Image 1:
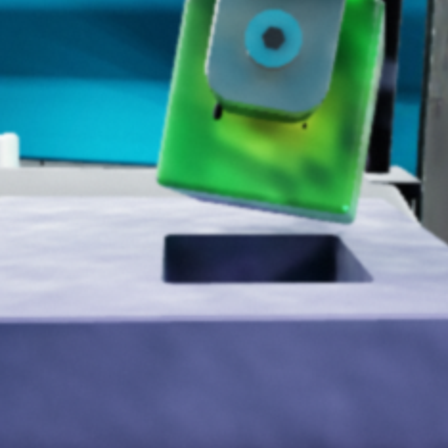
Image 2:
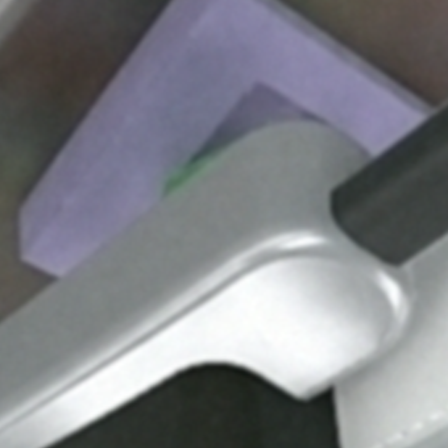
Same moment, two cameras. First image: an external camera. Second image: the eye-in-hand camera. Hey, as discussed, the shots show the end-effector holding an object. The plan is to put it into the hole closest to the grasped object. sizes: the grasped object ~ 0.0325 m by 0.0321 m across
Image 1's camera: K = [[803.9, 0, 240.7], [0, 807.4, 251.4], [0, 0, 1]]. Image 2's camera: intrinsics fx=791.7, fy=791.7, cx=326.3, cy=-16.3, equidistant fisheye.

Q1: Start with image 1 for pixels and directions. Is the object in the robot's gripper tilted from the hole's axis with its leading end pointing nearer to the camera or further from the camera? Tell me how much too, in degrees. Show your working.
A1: If it were straight, the object would be seen about 79° from end-on
It's seen about 93° from end-on
Its back end leans 93 - 79 = 14° further from the camera, so its leading end points nearer to the camera
=> 14 degrees nearer

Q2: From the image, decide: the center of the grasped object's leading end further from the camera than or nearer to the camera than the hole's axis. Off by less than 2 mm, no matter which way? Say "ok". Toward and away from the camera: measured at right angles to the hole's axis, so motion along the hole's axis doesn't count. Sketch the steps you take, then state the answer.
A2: Image 1: leading end at [262, 207], hole at [259, 256]
Image 2: leading end at [254, 194], hole at [265, 160]
Let g be the gap along the axis, d the offset away from image 1's camera, and s the offset to the right in image 1
s ≈ 0.1 mm
In image 1 it looks 8.6 mm out along the axis: 0.97 g + 0.25 d = 8.6
In image 2 it looks -6.3 mm across the axis (right is positive): -0.93 d - 0.36 s = -6.3
Solving: g = 7.1 mm, d = 6.7 mm
=> further

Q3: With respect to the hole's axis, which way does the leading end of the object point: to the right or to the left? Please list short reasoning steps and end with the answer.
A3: Leading end at [262, 207]
10 mm back along its center line: [271, 152]
If it were straight, that would be at [263, 151]
The difference has a component of 8.0 px to the right
At about 5.66 px/mm, that's 8.0 / 5.66 = 1.4 mm
Its back end leans asin(1.4 / 10) = 8° that way, so its leading end points to the left
=> left

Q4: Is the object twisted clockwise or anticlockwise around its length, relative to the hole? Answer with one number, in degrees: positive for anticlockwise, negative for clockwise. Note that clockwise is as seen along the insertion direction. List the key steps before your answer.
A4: Across its leading end, its midline runs from [175, 193] to [352, 222]
Matched to the hole, that would run from [172, 191] to [349, 223]
So it's rolled about 16° clockwise
=> -16
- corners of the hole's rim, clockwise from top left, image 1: [163, 234], [336, 234], [379, 282], [161, 284]
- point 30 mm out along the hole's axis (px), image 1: [264, 77]
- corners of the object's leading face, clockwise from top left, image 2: [161, 179], [270, 117], [346, 206], [240, 261]
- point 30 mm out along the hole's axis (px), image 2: [303, 230]
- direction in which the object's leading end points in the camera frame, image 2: [-0.06, -0.39, 0.92]
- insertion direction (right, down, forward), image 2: [-0.33, -0.32, 0.89]
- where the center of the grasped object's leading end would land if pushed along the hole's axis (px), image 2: [247, 178]
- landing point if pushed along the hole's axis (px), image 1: [261, 246]
